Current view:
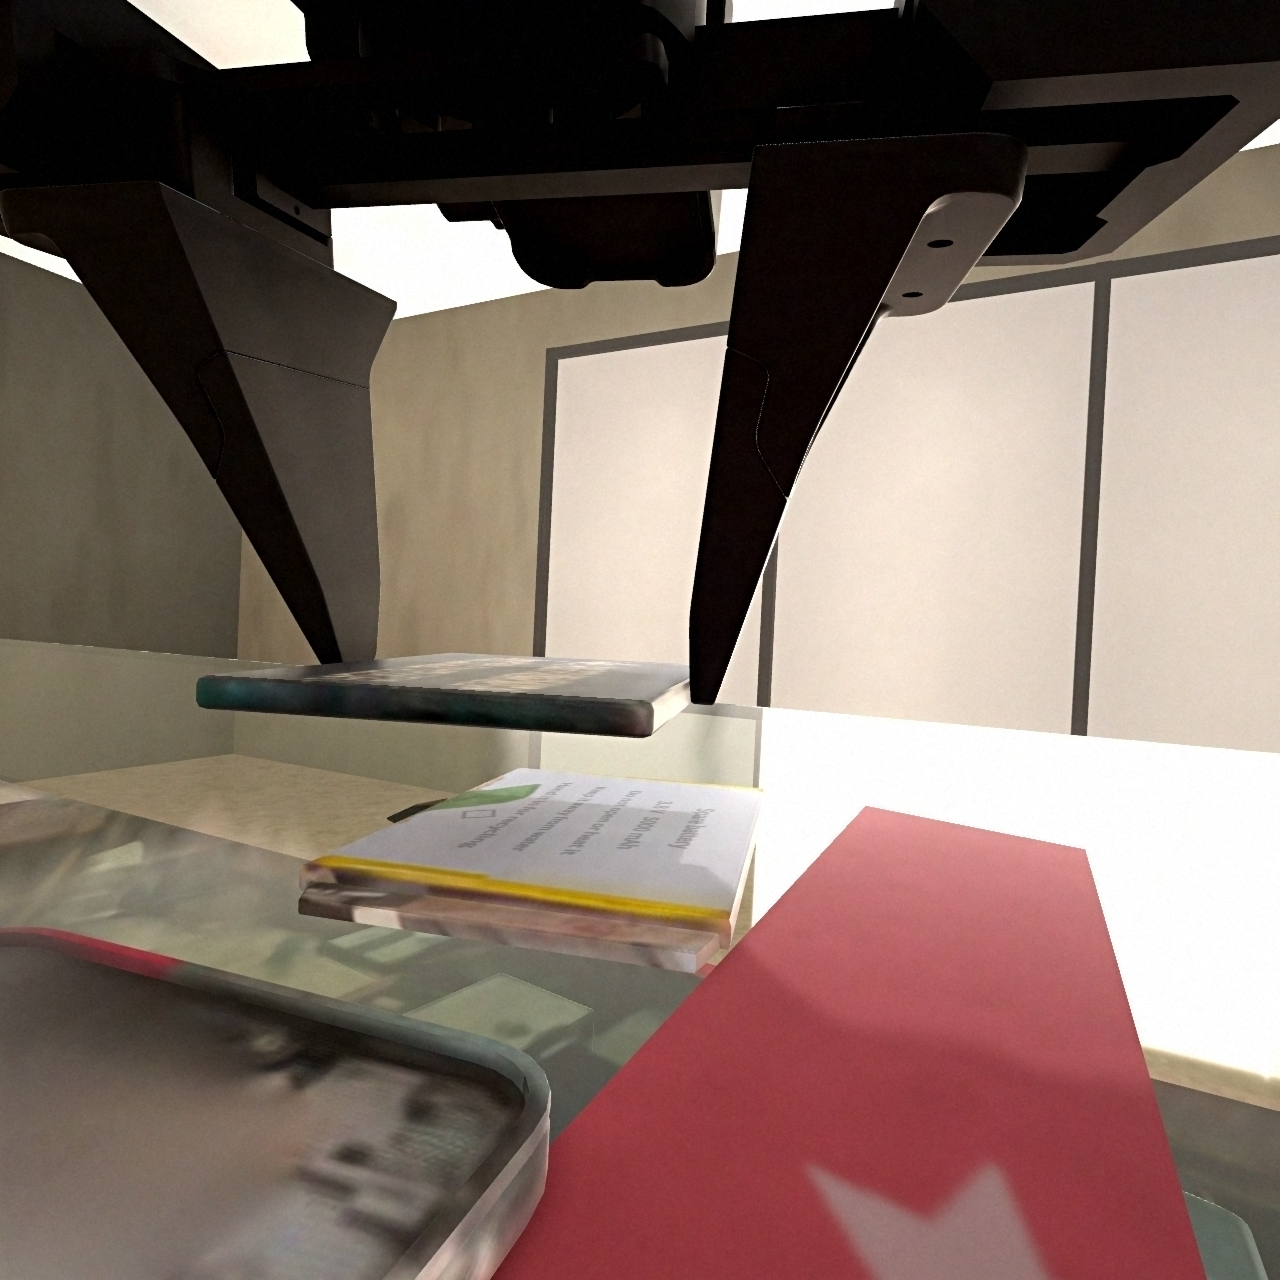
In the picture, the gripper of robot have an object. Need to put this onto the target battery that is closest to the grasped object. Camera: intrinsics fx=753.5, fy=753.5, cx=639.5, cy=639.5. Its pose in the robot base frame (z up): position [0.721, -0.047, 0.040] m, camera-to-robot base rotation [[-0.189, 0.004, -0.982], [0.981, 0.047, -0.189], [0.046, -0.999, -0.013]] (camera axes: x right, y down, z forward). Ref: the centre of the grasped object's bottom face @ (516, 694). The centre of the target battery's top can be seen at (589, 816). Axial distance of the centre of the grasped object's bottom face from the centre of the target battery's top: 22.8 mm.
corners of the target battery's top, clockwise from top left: (295, 864), (517, 765), (768, 787), (737, 919)
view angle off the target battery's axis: 76°
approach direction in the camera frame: [-0.05, 1.00, 0.01]
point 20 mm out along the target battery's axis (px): (594, 708)
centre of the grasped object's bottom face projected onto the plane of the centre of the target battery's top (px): (510, 828)

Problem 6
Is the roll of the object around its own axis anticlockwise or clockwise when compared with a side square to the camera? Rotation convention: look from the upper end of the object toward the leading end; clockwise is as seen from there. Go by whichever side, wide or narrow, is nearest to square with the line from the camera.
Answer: clockwise

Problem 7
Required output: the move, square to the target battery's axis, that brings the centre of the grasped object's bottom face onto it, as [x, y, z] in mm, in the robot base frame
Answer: [-13.0, 10.6, 0.0]

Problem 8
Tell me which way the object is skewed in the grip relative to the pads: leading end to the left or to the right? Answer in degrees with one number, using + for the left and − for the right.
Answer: -2

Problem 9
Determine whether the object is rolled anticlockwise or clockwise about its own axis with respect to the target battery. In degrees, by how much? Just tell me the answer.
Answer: anticlockwise, 1°

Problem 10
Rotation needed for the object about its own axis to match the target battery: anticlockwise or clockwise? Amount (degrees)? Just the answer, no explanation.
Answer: clockwise, 1°

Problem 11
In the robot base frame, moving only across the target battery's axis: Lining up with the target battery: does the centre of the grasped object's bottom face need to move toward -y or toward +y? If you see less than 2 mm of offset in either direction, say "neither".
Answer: +y

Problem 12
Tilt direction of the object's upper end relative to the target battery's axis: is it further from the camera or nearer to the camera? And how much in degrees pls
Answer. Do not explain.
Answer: nearer, 1°

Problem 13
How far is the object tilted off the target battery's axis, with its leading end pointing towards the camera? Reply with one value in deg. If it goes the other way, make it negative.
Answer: -1

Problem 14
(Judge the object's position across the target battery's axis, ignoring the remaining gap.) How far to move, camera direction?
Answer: 9.4 mm away from the camera.

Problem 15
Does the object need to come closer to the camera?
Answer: No.

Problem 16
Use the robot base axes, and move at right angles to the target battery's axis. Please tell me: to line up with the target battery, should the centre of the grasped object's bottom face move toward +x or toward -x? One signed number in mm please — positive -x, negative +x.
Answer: 13.0

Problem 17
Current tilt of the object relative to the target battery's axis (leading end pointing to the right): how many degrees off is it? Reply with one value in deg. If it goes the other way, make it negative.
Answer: 1

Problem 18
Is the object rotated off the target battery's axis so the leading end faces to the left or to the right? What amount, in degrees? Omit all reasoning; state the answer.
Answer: right, 1°

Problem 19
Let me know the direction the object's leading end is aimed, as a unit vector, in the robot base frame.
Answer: [-0.02, 0.01, -1.00]
